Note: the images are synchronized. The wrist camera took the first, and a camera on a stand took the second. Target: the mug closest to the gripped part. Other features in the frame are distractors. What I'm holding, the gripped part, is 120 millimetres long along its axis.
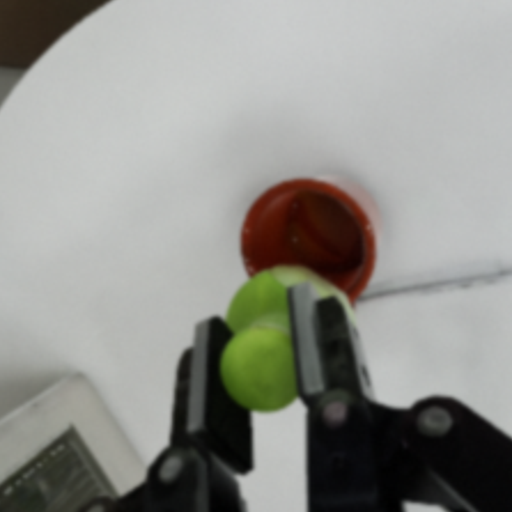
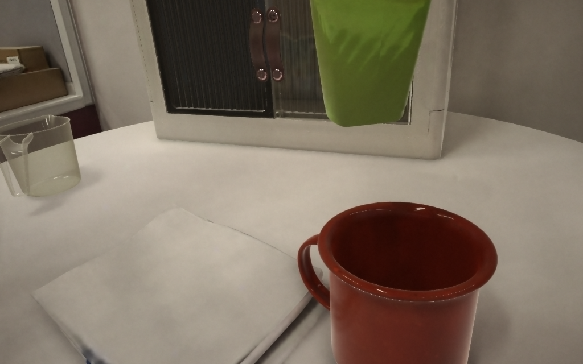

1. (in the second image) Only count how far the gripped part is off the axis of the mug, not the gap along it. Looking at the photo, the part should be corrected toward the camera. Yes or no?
No
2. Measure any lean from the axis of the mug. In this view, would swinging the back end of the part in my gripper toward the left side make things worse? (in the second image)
No
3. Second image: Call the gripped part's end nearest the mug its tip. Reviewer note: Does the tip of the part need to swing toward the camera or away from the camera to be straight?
The tip needs to swing 15° toward the camera.
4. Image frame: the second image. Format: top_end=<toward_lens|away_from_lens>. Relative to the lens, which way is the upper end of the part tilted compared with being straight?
top_end=toward_lens
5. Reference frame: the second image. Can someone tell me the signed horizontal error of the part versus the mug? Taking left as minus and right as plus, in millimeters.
-20.4 mm
